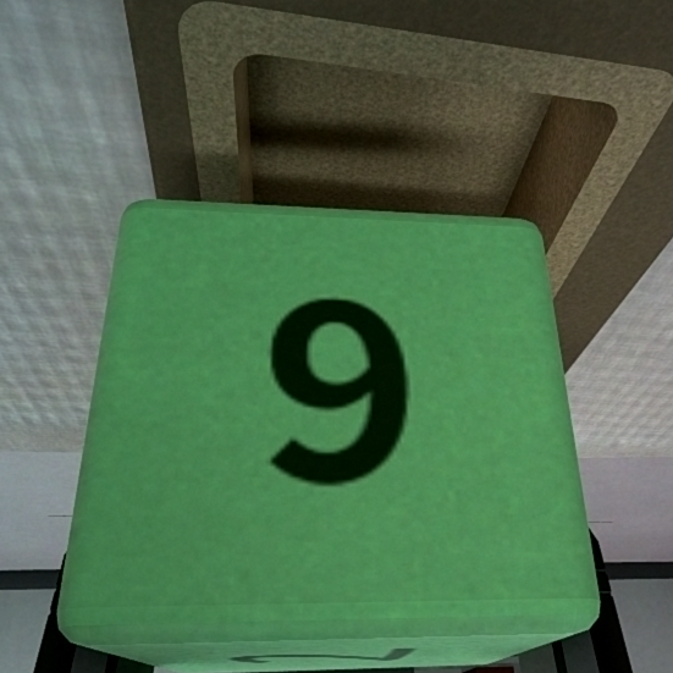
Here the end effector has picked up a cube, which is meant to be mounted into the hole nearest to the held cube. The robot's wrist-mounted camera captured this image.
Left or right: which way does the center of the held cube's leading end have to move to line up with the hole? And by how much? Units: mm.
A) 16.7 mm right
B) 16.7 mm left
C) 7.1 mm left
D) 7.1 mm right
A
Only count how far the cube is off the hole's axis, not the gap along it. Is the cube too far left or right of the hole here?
left
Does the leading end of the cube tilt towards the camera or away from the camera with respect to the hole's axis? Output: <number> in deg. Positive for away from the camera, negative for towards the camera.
-3
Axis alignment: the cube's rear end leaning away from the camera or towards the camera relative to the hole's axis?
away
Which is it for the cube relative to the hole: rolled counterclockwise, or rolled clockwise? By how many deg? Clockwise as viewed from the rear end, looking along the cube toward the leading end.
counterclockwise, 4°
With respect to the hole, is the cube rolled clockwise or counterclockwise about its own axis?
counterclockwise
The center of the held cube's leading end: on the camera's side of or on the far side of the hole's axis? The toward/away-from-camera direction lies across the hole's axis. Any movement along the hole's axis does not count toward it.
camera's side
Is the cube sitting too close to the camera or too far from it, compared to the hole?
Too close
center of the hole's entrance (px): [406, 215]
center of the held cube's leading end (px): [337, 308]
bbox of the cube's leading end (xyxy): [124, 192, 548, 380]
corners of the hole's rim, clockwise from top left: [234, 51], [635, 100], [512, 315], [240, 299]
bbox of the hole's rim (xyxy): [234, 51, 635, 315]
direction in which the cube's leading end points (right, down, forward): [-0.04, -0.91, 0.42]
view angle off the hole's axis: 48°
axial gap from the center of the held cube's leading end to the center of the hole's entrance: 26.4 mm
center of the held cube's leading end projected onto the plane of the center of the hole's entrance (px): [335, 215]
